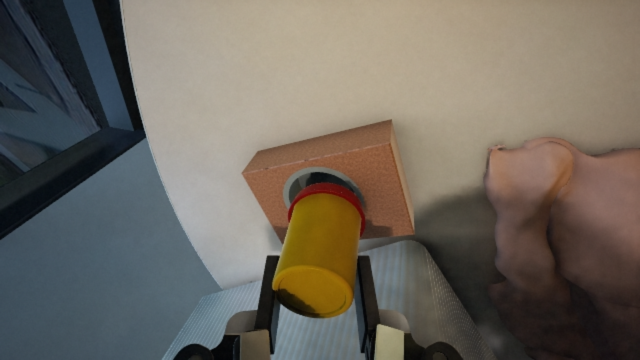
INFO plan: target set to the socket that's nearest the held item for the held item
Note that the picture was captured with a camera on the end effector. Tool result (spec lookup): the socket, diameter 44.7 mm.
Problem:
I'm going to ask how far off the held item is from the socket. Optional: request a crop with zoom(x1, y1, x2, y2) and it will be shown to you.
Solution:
zoom(220, 90, 460, 330)
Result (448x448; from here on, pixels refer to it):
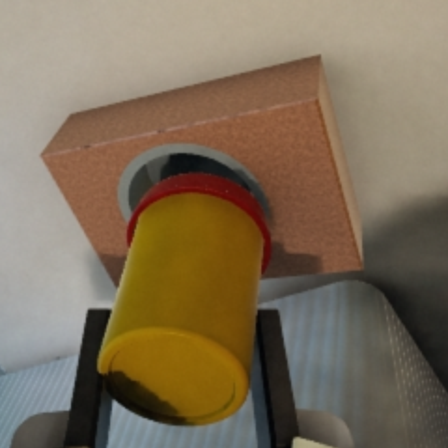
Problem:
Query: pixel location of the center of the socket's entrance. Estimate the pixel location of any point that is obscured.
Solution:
(191, 207)
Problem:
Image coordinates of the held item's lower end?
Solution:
(201, 226)
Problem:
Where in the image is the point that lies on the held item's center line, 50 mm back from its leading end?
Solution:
(176, 358)
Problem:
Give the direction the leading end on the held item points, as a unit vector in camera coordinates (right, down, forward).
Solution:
[0.15, -0.55, 0.82]
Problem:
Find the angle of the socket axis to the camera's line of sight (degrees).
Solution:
42°
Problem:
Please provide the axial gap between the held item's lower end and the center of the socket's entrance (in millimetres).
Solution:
13.2 mm
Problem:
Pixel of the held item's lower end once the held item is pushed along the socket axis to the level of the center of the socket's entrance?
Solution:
(209, 200)
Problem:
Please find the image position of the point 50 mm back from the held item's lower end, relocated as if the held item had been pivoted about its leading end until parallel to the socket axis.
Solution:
(163, 361)
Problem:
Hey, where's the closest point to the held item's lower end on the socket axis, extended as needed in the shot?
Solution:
(183, 233)
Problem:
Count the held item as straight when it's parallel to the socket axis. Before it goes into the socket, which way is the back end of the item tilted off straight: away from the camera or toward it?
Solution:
The back end is tilted 3° toward the camera.
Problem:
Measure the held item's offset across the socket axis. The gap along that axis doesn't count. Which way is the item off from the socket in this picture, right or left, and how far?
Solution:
Right, 4.9 mm
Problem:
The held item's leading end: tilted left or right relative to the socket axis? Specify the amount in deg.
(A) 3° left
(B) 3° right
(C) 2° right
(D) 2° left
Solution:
A
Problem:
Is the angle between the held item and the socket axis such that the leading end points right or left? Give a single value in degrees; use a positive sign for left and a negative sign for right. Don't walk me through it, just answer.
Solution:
3
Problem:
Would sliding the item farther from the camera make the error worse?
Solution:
No
